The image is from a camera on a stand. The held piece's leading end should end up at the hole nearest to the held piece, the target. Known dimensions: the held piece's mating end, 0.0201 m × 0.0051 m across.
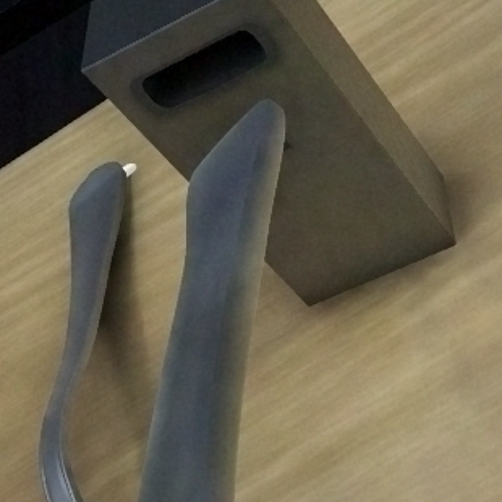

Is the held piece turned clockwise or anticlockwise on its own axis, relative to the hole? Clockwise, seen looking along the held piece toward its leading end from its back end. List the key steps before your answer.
Across its leading end, its midline runs from [232, 125] to [247, 137]
Matched to the hole, that would run from [234, 123] to [245, 139]
So it's rolled about 16° anticlockwise
Final answer: Anticlockwise

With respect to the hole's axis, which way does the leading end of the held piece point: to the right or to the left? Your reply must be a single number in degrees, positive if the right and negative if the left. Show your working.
Leading end at [240, 131]
50 mm back along its center line: [222, 257]
If it were straight, that would be at [242, 369]
The difference has a component of 21.9 px to the left
At about 7.43 px/mm, that's 21.9 / 7.43 = 2.9 mm
Its back end leans asin(2.9 / 50) = 3° that way, so its leading end points to the right
Final answer: 3

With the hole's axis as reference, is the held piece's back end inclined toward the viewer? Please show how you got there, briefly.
If it were straight, the held piece would be seen about 42° from end-on
It's seen about 19° from end-on
Its back end leans 42 - 19 = 23° toward the viewer, so its leading end points away from the viewer
Final answer: Yes

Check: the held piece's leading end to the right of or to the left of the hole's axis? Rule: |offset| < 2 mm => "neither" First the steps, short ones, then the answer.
Leading end at [240, 131], hole at [204, 71]
Gap along the axis ≈ 17.0 mm
Pushed straight in, it lands at [239, 69]
Its miss has a component of 35.4 px to the right
Scale that way ≈ 5.53 px/mm
Offset = 35.4 / 5.53 = 6.4 mm
Final answer: Right

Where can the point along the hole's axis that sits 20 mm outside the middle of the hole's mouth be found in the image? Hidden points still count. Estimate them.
[202, 145]

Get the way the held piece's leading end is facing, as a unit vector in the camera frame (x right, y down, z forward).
[-0.05, -0.36, 0.93]

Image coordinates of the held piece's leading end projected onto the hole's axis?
[202, 133]
